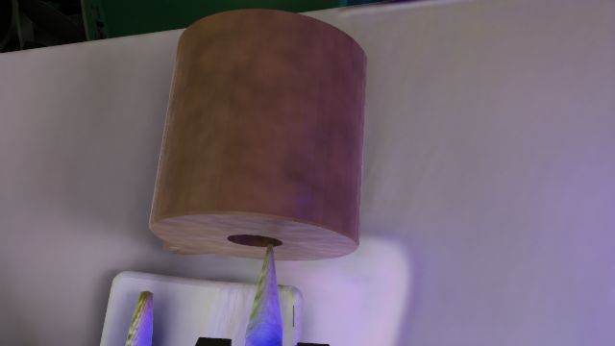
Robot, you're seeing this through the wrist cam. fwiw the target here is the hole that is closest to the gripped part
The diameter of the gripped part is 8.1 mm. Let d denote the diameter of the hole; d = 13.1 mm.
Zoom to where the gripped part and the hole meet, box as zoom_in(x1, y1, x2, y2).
zoom_in(180, 186, 340, 346)
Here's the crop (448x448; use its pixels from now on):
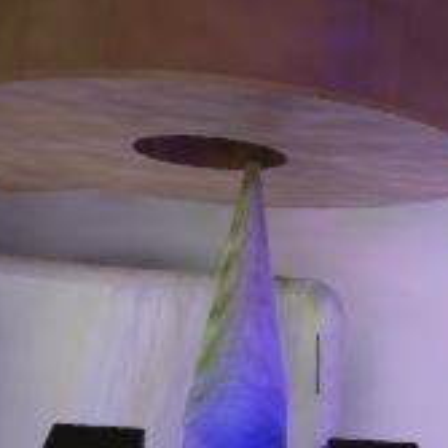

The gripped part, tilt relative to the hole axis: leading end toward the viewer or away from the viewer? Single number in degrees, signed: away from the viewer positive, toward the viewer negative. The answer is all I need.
16

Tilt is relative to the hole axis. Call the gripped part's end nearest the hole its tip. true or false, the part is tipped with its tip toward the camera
false

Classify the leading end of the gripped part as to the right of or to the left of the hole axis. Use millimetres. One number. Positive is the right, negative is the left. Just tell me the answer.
3.7

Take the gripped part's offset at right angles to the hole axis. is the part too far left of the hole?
no

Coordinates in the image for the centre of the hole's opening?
(209, 153)

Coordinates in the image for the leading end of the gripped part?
(253, 165)

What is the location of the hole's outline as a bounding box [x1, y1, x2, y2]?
[132, 135, 287, 170]

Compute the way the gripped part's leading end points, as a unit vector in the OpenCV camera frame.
[0.03, -0.83, 0.56]

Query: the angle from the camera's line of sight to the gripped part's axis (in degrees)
63

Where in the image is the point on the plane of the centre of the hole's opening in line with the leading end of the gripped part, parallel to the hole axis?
(254, 154)

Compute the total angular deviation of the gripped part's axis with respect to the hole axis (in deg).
16

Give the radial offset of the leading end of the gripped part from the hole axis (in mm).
3.9
